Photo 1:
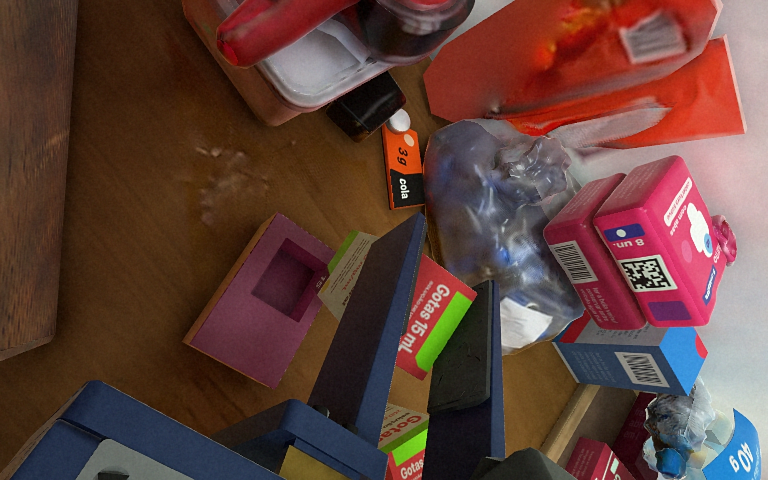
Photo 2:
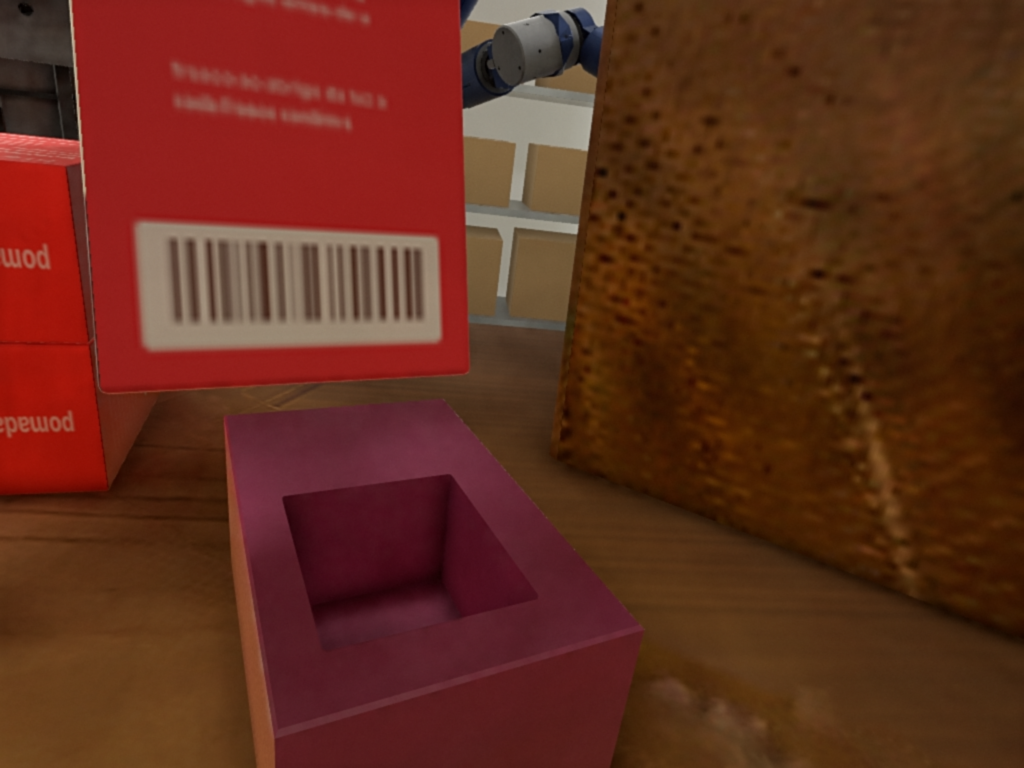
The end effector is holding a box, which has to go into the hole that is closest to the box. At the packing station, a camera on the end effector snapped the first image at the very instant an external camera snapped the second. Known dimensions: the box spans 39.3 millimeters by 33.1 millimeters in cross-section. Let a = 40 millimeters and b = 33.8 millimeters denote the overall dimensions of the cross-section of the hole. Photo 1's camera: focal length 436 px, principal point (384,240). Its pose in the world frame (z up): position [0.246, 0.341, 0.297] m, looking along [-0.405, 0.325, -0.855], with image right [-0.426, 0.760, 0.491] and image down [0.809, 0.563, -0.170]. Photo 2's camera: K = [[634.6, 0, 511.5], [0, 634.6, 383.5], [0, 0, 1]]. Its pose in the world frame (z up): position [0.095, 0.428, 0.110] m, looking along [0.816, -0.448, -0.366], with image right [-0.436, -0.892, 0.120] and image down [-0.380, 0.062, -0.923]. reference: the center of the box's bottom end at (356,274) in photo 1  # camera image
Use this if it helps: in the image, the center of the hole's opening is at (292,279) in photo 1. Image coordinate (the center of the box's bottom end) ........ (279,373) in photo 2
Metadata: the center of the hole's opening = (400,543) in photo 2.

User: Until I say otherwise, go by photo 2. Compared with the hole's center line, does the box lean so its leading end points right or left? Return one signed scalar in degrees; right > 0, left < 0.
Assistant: 4
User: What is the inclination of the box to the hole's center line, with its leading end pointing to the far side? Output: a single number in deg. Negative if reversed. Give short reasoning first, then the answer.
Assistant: If it were straight, the box would be seen about 68° from end-on
It's seen about 87° from end-on
Its rear end leans 87 - 68 = 19° to the far side, so its leading end points to the near side
Answer: -19
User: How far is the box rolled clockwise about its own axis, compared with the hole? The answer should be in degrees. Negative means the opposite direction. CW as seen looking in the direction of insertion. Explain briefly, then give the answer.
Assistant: Across its leading end, its midline runs from (118,381) to (411,367)
Matched to the hole, that would run from (118,381) to (412,367)
So it's rolled about 1° counterclockwise
Answer: -1
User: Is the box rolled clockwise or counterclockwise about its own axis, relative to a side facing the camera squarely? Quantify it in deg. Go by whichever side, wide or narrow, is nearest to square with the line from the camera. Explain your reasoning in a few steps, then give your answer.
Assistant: Across its leading end, its midline runs from (118,381) to (411,367)
Square to the camera, that would run from (121,380) to (416,368)
So it's rolled about 7° counterclockwise
Answer: 7° counterclockwise
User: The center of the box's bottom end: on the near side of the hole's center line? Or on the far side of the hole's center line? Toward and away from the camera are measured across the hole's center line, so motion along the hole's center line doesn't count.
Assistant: Near side
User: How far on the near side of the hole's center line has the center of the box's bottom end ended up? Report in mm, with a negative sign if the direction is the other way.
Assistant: 16.9
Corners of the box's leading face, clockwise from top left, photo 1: (352,228), (398,261), (359,319), (311,288)
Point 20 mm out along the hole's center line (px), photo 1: (303,276)
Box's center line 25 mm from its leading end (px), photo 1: (369,283)
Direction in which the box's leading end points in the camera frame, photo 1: [-0.32, -0.10, 0.94]
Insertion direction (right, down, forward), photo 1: [-0.49, 0.17, 0.85]
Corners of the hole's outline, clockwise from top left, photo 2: (281,496), (450,473), (540,598), (322,651)
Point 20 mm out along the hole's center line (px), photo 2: (407,440)
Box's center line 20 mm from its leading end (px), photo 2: (271,204)
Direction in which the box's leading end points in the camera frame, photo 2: [0.02, 1.00, 0.08]
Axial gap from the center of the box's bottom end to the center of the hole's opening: 37.6 mm
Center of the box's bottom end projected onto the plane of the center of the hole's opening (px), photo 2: (283,619)
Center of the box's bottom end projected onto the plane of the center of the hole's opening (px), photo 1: (329,280)
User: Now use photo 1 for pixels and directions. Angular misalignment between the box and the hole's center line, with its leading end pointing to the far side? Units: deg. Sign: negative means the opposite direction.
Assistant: 14
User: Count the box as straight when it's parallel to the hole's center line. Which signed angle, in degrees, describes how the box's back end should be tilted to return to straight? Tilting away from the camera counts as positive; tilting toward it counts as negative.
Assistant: +14°
